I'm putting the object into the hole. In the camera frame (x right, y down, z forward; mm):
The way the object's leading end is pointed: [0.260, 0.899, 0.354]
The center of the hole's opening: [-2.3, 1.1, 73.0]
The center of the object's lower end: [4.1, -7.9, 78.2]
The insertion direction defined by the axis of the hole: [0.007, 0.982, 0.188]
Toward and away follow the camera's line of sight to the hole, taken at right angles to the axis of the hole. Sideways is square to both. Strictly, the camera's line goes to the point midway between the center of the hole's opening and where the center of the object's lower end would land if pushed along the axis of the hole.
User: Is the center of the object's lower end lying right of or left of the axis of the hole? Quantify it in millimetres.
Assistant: Right, 6.4 mm
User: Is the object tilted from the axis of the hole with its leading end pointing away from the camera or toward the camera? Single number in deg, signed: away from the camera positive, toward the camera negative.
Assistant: 11
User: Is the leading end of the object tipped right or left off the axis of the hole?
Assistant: Right
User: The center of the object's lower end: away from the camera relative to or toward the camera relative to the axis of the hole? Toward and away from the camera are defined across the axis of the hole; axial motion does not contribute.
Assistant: Away
